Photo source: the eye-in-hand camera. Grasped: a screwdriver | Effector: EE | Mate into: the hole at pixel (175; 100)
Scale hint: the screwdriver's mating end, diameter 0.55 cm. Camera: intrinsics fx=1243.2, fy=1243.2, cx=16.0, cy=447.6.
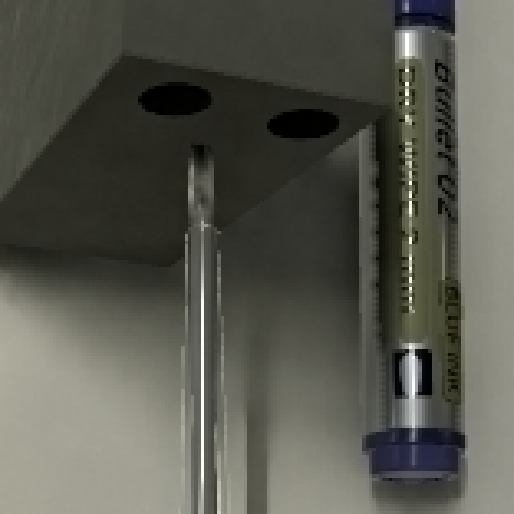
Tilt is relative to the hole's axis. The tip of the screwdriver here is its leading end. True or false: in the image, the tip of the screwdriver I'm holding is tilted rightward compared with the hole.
False
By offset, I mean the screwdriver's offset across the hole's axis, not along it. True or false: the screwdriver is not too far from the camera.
False
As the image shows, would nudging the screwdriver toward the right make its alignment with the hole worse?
Yes
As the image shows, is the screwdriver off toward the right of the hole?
Yes
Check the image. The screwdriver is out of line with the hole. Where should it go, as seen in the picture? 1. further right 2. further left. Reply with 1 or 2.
2
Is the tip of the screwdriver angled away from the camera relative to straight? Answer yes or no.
yes
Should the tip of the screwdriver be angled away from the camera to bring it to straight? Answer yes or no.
no
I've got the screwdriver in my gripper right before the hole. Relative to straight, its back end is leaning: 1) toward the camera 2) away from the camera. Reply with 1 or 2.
1
